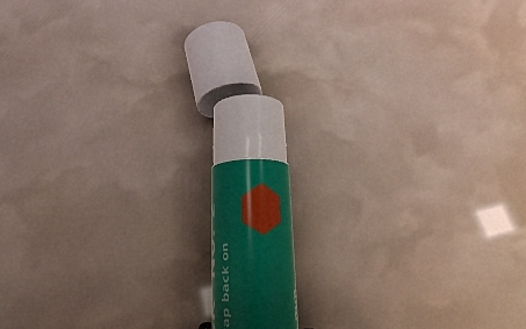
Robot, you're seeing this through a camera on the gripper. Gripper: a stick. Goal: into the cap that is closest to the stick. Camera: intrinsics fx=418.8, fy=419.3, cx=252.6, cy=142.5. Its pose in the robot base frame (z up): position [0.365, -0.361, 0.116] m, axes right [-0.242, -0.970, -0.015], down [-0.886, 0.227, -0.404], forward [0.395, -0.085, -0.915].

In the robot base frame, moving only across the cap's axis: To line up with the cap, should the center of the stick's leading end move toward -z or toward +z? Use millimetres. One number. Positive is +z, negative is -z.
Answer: -11.6
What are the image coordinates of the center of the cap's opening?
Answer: (230, 101)
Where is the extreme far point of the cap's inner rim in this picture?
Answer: (234, 115)
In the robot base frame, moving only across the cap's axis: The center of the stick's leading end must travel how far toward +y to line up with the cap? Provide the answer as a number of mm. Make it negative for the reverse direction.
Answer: 3.4
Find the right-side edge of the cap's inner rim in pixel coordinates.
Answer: (260, 93)
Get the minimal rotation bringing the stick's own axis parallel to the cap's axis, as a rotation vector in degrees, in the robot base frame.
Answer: [0, 7, 12]
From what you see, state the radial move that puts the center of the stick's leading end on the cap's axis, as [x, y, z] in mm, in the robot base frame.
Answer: [0.0, 3.4, -11.6]
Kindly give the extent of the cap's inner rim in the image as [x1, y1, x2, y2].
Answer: [199, 83, 260, 117]
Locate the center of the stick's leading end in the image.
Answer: (248, 107)
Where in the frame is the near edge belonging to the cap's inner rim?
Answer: (225, 85)
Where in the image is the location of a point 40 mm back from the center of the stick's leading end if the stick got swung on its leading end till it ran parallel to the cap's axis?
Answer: (291, 264)
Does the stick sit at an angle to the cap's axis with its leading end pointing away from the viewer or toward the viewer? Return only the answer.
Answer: toward
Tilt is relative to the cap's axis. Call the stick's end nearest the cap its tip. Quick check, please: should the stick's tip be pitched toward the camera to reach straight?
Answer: No
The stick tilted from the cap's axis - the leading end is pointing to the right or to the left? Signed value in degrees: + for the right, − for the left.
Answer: 13
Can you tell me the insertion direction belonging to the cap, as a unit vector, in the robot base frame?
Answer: [1.00, 0.00, 0.00]
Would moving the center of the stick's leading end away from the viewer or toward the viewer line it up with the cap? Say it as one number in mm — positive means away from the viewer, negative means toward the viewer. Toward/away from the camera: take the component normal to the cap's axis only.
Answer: 11.2
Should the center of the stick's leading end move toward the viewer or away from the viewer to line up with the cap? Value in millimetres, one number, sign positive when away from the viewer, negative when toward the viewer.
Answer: 11.2
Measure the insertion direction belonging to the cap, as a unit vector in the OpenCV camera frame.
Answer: [-0.24, -0.89, 0.39]
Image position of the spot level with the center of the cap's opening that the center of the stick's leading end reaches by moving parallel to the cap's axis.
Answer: (239, 76)
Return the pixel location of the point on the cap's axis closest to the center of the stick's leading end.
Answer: (237, 130)
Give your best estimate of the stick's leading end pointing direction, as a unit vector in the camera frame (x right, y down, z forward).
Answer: [-0.03, -0.96, 0.29]
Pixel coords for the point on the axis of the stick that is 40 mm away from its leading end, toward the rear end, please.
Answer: (253, 271)
